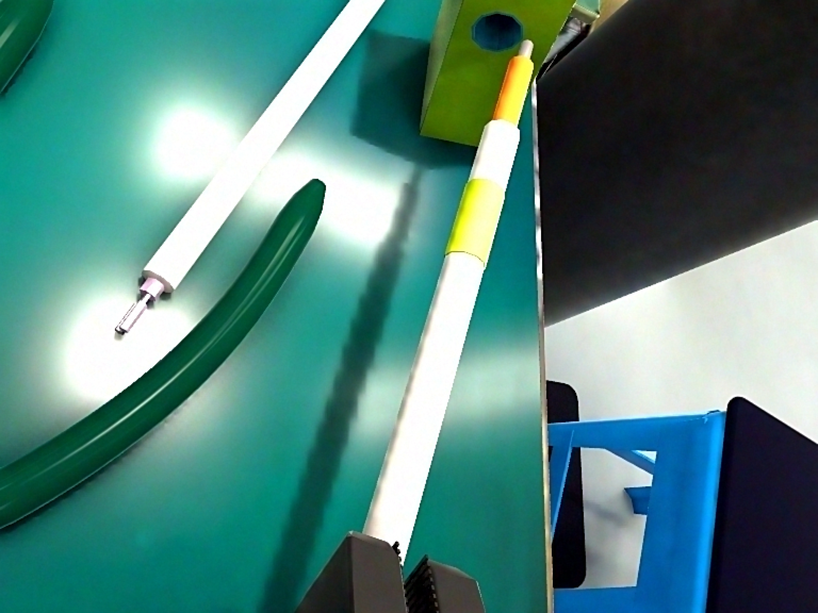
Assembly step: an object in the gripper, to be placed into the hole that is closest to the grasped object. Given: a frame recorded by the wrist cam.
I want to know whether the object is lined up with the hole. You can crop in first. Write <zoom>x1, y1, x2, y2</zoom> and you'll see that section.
<zoom>440, 0, 640, 200</zoom>
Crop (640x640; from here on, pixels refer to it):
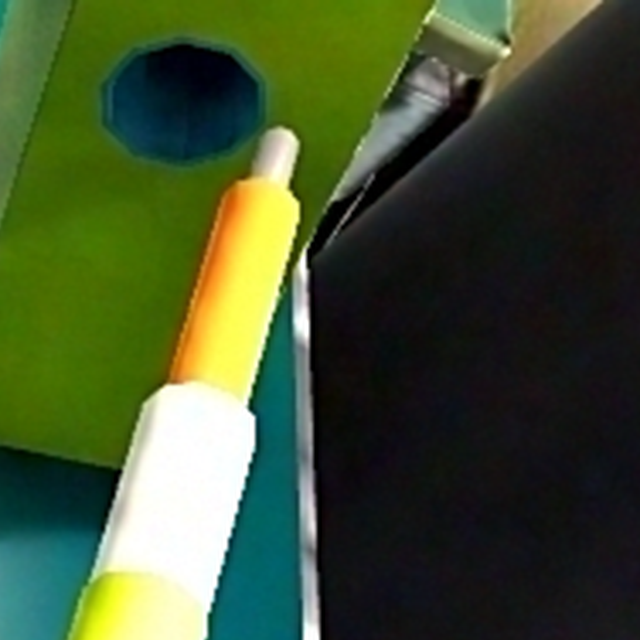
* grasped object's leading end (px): (280, 139)
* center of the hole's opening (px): (183, 103)
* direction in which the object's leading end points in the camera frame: [0.28, -0.88, 0.39]
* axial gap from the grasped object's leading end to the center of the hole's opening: 2.7 mm
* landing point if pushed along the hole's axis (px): (282, 109)
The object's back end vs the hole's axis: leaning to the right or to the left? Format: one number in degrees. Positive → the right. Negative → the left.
-9
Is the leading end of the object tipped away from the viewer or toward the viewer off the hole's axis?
away
